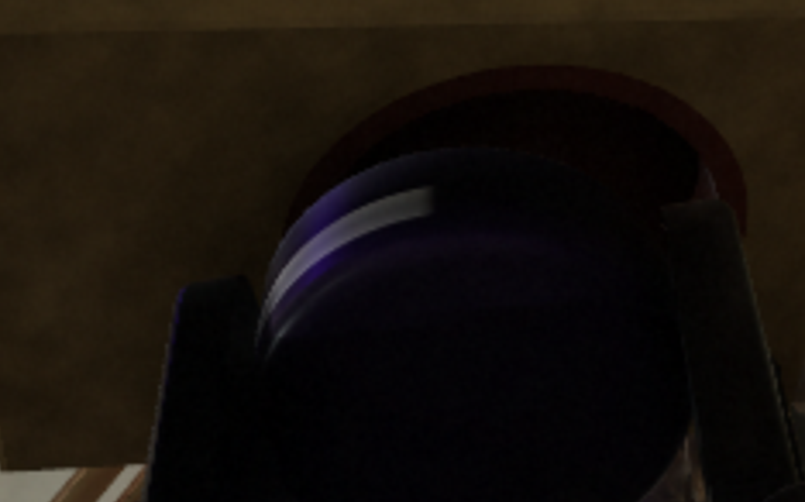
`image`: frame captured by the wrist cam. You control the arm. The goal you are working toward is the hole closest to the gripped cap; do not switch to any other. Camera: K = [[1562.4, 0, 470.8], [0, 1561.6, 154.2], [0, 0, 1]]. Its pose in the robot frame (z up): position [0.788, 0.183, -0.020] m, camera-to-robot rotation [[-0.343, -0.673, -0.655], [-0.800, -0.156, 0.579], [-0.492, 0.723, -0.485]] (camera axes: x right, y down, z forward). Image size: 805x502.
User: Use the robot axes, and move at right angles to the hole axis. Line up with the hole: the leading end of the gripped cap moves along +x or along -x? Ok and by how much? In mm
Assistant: -x, 3.1 mm
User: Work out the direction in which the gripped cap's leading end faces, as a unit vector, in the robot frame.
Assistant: [-0.16, 0.59, -0.79]
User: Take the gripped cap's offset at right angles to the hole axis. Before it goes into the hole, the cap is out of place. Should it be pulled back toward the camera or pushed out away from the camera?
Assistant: Pushed out
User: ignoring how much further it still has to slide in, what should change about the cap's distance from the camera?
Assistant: make it farther
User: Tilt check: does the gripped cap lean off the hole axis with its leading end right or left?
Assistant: right
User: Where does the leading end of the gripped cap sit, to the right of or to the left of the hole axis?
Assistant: left
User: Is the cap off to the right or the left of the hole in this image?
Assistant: The left
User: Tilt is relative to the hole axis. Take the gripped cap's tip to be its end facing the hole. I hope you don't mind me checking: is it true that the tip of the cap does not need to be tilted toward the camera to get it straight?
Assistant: No
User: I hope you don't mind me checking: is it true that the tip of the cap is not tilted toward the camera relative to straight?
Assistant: Yes
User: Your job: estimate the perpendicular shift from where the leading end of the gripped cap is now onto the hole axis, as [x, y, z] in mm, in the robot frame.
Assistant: [-3.1, -4.1, -3.3]
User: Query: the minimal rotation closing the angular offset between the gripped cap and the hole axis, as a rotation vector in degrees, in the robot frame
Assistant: [2, -7, -6]
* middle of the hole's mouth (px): (516, 249)
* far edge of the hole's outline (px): (537, 379)
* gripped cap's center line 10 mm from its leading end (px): (472, 384)
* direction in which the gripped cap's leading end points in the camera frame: [-0.03, -0.56, 0.83]
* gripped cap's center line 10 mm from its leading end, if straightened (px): (481, 394)
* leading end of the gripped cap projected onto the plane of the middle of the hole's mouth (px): (458, 246)
